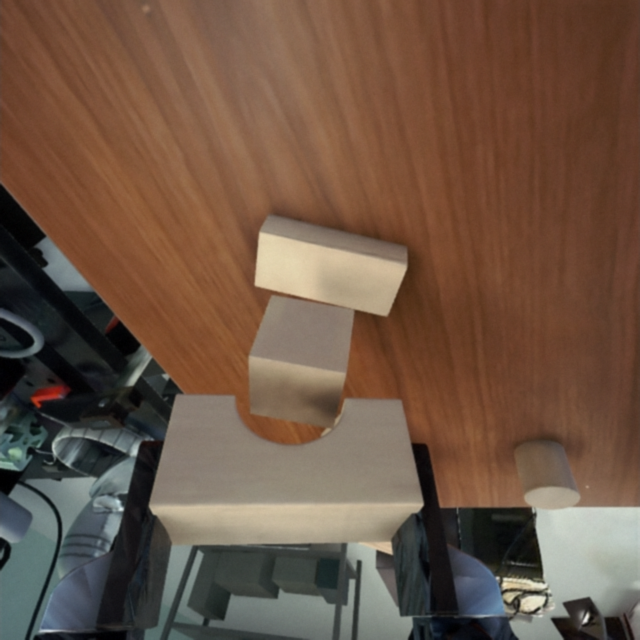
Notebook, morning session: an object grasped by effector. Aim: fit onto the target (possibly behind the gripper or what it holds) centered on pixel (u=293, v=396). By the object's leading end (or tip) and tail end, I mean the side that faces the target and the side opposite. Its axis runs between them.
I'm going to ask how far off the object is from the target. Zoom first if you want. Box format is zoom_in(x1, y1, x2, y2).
zoom_in(100, 270, 470, 640)
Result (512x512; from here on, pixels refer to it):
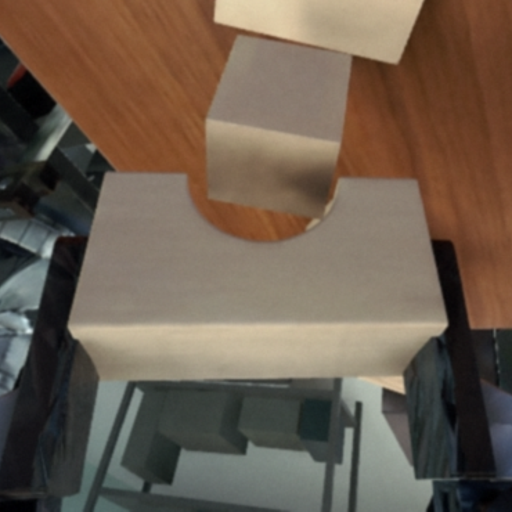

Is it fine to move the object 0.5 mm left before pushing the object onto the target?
Not yet. Tilt the object's tail end 11° left, pivoting on its leading end. Then make that move, and guide it straight on.

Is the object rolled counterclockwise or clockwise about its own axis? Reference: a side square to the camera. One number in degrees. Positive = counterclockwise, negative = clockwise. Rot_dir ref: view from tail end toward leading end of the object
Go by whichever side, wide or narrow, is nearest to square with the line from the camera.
-2

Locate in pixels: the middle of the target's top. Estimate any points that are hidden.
[268, 174]

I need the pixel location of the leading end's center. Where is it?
[261, 211]

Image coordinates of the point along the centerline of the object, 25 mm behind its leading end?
[260, 334]

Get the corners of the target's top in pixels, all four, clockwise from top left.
[203, 118], [342, 144], [323, 222], [205, 200]

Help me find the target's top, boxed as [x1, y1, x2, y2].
[203, 118, 342, 222]

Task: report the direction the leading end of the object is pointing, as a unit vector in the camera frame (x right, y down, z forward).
[-0.04, -0.72, 0.69]

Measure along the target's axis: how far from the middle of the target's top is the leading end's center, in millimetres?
9.6 mm

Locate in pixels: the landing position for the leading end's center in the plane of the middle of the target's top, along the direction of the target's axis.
[270, 174]
